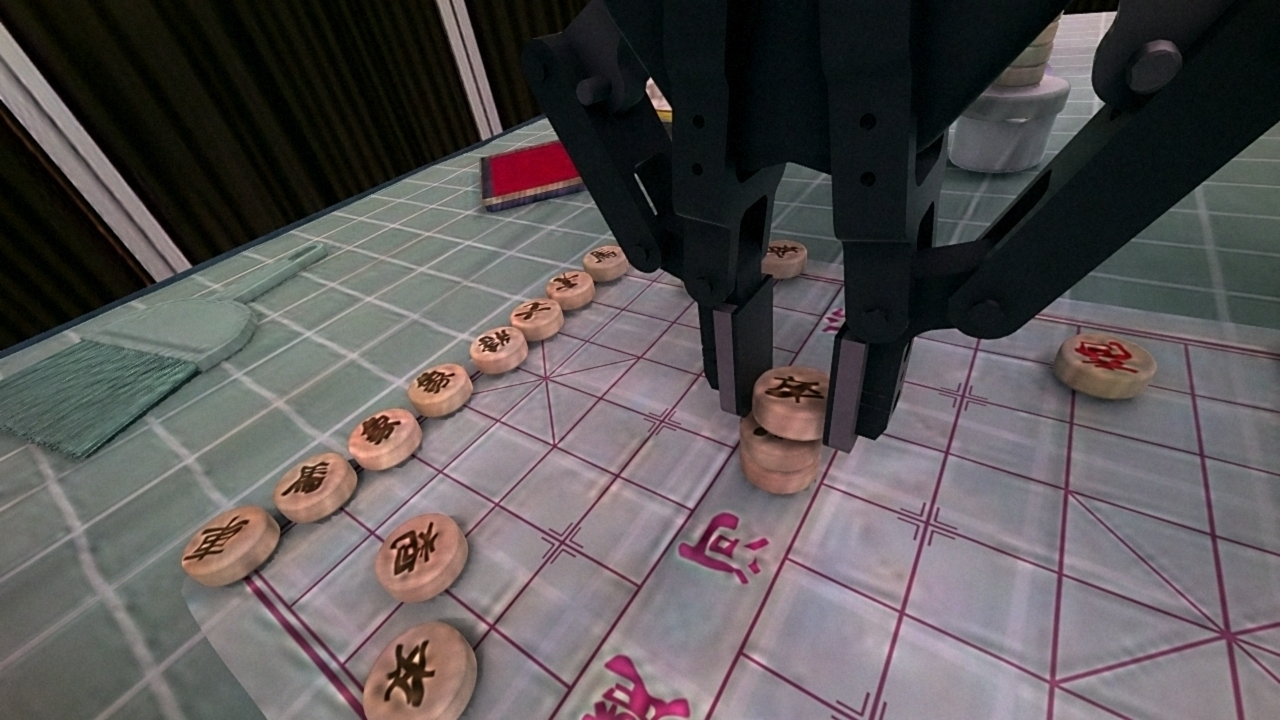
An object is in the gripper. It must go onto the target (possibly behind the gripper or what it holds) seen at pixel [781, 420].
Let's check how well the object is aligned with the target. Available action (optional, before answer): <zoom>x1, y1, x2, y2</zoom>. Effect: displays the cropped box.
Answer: <zoom>720, 310, 910, 500</zoom>
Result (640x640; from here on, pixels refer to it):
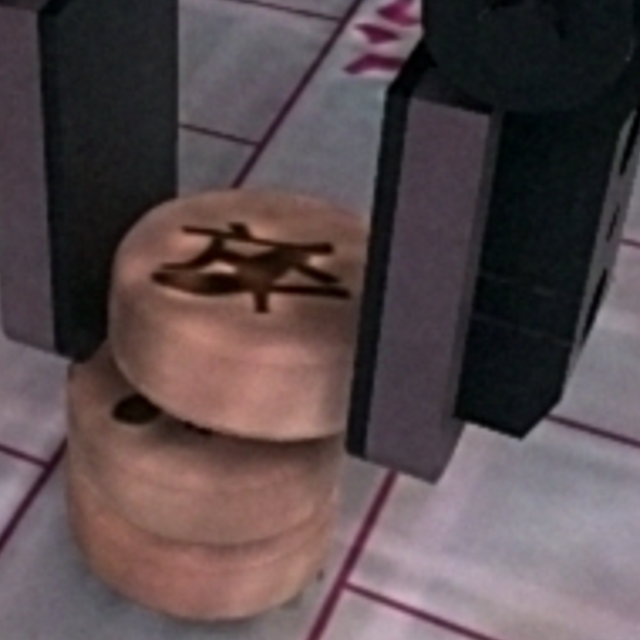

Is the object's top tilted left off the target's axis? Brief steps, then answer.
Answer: Bottom at (254, 354)
10 mm back along its center line: (265, 259)
If it were straight, that would be at (259, 269)
The difference has a component of 5.9 px right
At about 12.5 px/mm, that's 5.9 / 12.5 = 0.5 mm
Its top leans asin(0.5 / 10) = 3° that way, so its bottom points left
So: No

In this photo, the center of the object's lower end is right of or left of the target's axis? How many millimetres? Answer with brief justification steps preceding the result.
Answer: Bottom at (254, 354), target at (206, 372)
Gap along the axis ≈ 4.8 mm
Pushed straight on, it lands at (252, 392)
Its miss has a component of 47.1 px right
Scale that way ≈ 11.64 px/mm
Offset = 47.1 / 11.64 = 4.0 mm
So: Right, 4.0 mm

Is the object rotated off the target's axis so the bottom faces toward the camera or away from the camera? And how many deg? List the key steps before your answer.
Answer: If it were straight, the object would be seen about 45° from end-on
It's seen about 54° from end-on
Its top leans 54 - 45 = 9° away from the camera, so its bottom points toward the camera
So: Toward, 9 degrees

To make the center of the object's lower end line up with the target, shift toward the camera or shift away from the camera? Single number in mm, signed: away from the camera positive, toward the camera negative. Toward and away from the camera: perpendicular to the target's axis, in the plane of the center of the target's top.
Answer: 2.0

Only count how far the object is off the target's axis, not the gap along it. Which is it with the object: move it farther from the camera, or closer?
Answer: Move it farther from the camera, 2.0 mm.
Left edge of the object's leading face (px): (108, 338)
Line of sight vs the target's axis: 44 degrees
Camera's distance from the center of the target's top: 16.2 cm
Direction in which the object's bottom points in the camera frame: [0.07, 0.86, 0.51]
